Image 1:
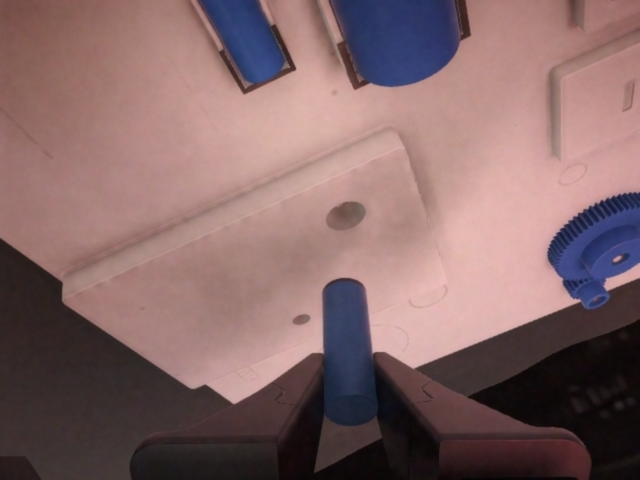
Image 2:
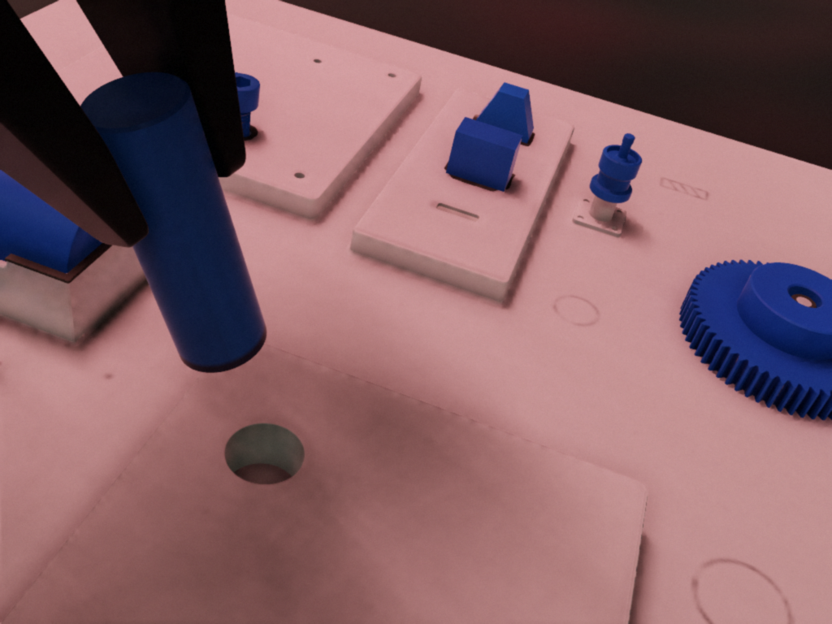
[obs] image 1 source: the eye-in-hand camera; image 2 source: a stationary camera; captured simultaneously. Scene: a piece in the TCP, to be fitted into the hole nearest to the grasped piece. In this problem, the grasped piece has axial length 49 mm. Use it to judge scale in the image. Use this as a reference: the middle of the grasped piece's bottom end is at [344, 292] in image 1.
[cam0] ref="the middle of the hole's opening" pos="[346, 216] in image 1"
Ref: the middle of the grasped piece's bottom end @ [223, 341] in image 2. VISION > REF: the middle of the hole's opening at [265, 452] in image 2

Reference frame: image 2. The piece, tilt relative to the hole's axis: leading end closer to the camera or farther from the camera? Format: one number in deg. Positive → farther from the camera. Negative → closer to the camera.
2.8
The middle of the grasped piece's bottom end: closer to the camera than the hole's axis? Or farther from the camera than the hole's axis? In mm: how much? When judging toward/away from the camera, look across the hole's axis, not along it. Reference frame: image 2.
7 mm closer
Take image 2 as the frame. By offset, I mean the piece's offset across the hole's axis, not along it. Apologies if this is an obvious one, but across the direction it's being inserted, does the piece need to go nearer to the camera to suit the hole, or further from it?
further
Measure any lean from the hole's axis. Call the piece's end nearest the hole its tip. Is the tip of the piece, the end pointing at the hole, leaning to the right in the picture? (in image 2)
Yes
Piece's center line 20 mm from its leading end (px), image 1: [346, 335]
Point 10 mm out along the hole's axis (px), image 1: [352, 234]
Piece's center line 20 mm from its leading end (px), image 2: [192, 257]
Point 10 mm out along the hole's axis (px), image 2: [268, 420]
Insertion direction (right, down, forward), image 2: [-0.17, 0.76, 0.63]
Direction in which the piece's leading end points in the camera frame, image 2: [0.10, 0.72, 0.69]
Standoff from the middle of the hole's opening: 38 mm
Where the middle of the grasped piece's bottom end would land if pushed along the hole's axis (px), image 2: [216, 475]
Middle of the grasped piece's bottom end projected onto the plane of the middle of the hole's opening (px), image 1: [318, 218]
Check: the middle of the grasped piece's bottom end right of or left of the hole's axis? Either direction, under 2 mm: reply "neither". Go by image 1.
Left
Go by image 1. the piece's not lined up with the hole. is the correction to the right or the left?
to the right
